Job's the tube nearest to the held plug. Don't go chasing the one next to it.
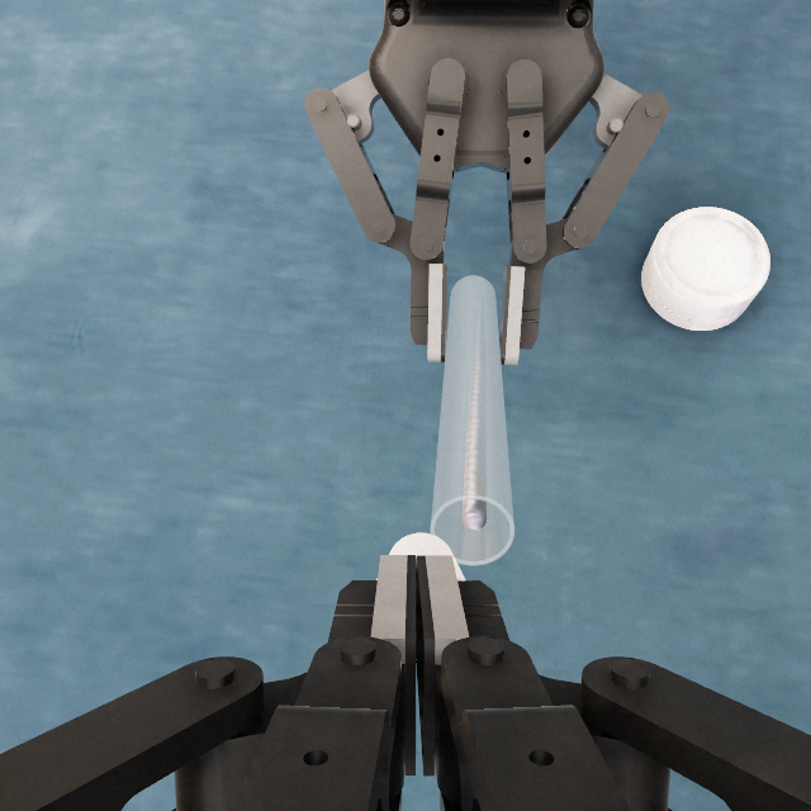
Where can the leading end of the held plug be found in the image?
(421, 564)
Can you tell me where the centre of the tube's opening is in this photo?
(472, 532)
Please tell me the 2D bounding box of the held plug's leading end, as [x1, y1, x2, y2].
[387, 531, 454, 596]
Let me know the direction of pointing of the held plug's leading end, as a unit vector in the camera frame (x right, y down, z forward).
[0.02, -0.16, 0.99]
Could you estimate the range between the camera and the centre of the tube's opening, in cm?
20.4 cm
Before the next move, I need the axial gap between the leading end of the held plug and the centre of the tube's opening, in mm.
20.4
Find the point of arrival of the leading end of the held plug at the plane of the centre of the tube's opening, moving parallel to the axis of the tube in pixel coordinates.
(425, 515)
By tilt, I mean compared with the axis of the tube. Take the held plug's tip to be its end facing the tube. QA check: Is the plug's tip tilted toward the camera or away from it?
The tip is tilted 16° away from the camera.
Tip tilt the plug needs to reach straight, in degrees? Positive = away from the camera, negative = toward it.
-16°
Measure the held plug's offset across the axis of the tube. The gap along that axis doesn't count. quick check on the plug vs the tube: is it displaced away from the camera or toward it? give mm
toward the camera, 4.3 mm
